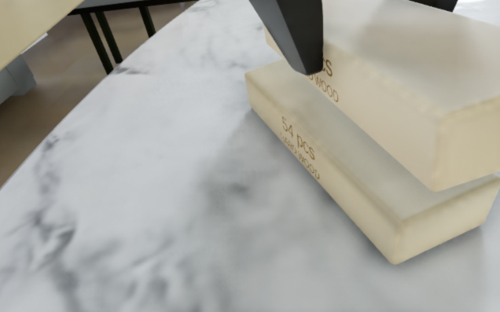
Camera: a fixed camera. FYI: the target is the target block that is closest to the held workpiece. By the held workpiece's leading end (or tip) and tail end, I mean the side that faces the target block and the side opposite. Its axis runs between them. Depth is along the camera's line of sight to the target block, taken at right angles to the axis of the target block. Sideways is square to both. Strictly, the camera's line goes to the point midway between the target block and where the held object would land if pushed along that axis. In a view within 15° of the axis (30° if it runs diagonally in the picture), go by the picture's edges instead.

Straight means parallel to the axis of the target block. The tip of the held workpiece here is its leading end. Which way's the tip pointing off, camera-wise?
Toward the camera.
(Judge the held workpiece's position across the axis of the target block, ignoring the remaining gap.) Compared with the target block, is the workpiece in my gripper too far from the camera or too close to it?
It's too close to the camera.
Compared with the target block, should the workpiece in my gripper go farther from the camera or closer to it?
It should go farther from the camera.
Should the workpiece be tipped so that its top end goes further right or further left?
right
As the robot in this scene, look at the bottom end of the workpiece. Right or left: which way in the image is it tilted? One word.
right
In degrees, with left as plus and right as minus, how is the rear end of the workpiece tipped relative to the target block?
+3°
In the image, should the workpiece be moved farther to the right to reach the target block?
No
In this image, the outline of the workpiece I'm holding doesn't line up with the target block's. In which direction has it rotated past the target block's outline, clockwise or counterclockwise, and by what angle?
Clockwise, 7°.
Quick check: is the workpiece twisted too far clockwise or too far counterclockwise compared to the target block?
clockwise
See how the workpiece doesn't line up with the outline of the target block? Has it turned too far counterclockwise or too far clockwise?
clockwise
